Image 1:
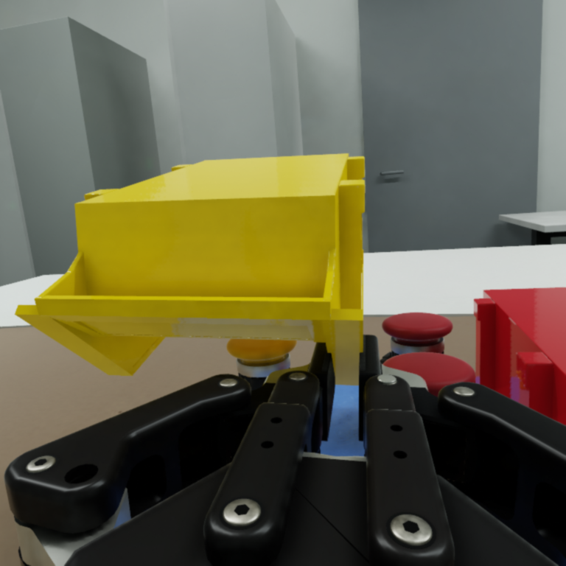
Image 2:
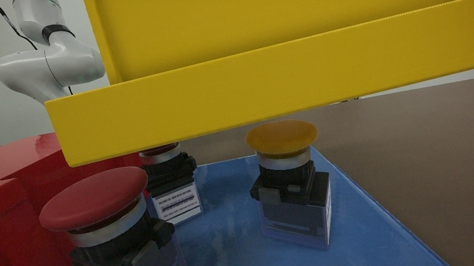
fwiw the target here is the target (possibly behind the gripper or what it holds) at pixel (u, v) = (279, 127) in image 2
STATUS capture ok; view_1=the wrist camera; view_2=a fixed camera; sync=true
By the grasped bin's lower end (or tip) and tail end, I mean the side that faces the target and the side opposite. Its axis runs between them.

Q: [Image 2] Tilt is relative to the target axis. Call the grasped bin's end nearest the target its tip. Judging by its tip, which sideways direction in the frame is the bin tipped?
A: Right

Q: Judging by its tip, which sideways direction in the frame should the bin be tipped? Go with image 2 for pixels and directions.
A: Left

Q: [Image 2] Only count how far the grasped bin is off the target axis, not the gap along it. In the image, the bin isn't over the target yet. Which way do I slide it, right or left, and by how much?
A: Right, 2.5 mm

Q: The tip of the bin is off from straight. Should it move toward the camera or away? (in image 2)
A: away

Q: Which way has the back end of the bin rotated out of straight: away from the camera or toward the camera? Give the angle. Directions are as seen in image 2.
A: Away from the camera, 9°

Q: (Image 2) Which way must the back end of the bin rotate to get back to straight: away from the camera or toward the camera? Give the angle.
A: Toward the camera, 9°
